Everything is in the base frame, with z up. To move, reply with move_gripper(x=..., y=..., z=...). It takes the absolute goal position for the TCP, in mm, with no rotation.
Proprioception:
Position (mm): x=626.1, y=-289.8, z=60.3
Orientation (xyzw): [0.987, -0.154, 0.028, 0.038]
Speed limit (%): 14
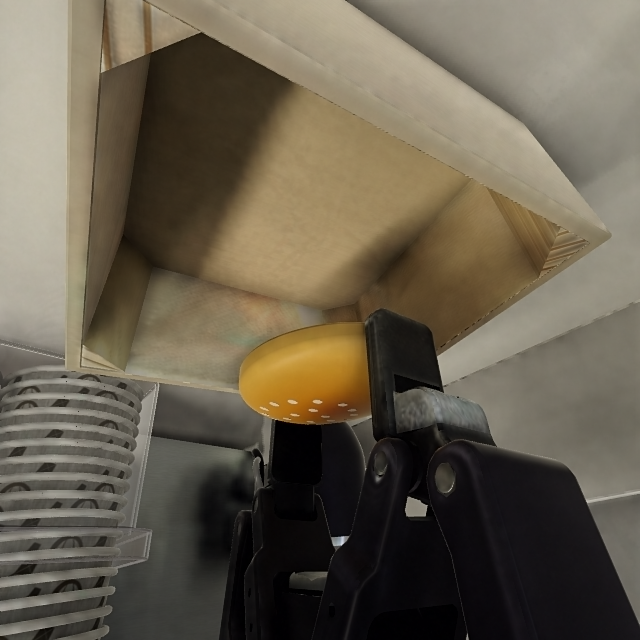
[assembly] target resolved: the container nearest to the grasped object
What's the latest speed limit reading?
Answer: 14%
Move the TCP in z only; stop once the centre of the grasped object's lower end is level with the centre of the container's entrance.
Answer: move_gripper(x=626.1, y=-289.8, z=54.3)
